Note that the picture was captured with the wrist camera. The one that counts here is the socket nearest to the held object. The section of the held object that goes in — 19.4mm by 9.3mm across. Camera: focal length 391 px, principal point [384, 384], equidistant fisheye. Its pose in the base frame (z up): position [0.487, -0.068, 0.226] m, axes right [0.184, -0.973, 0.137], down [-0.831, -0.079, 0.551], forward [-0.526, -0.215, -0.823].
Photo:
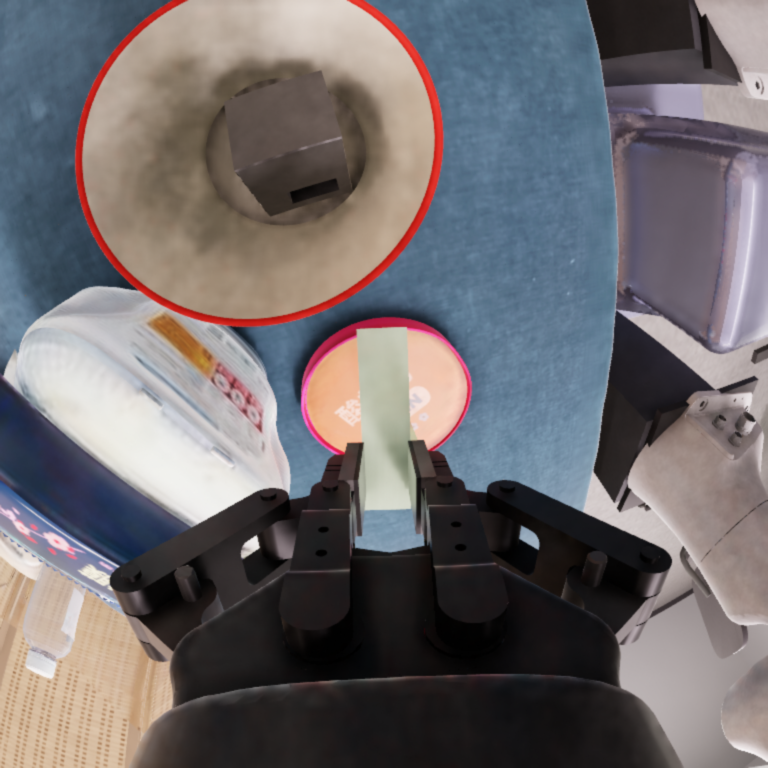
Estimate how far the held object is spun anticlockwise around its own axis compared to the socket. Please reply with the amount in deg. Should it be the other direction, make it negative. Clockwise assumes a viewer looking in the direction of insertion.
2

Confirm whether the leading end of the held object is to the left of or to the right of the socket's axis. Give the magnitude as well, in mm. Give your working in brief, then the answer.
Leading end at [382, 327], socket at [313, 191]
Gap along the axis ≈ 66.2 mm
Pushed straight in, it lands at [341, 182]
Its miss has a component of 28.8 px to the right
Scale that way ≈ 2.34 px/mm
Offset = 28.8 / 2.34 = 12.3 mm
Final answer: right, 12.3 mm

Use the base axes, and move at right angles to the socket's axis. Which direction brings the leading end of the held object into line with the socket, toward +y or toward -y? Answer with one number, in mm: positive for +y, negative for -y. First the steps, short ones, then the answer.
Move to the right ≈ -12.3 mm, along [0.39, -0.92, -0.02]
Move further from the camera ≈ 0.7 mm, along [-0.51, -0.20, -0.84]
y: -12.3 × -0.92 + 0.7 × -0.2 = 11.2 mm
Final answer: 11.2

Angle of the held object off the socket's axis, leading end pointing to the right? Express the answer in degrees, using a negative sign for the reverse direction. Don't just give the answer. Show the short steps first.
Leading end at [382, 327]
50 mm back along its center line: [387, 449]
If it were straight, that would be at [415, 448]
The difference has a component of 27.2 px to the left
At about 2.46 px/mm, that's 27.2 / 2.46 = 11.1 mm
Its rear end leans asin(11.1 / 50) = 13° that way, so its leading end points to the right
Final answer: 13

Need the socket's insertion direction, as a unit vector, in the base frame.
[0.77, 0.34, -0.54]

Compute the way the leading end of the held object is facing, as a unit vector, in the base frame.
[0.89, 0.15, -0.44]

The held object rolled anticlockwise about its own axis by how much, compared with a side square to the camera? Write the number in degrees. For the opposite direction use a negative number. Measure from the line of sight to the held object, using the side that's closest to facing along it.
2

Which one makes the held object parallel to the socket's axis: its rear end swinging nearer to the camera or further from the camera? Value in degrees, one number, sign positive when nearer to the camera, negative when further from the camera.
7

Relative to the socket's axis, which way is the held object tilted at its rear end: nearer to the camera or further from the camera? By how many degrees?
further, 7 degrees

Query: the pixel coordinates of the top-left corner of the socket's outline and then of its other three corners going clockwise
[286, 193], [336, 178], [339, 189], [292, 203]

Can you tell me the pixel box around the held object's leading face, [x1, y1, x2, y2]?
[356, 326, 407, 328]

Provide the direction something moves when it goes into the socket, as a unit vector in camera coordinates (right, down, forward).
[-0.26, -0.96, -0.03]

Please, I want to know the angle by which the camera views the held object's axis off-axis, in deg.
90 degrees

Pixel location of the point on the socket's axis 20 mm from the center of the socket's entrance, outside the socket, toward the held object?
[324, 231]

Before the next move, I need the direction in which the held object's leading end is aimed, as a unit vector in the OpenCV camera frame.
[-0.04, -0.99, -0.14]
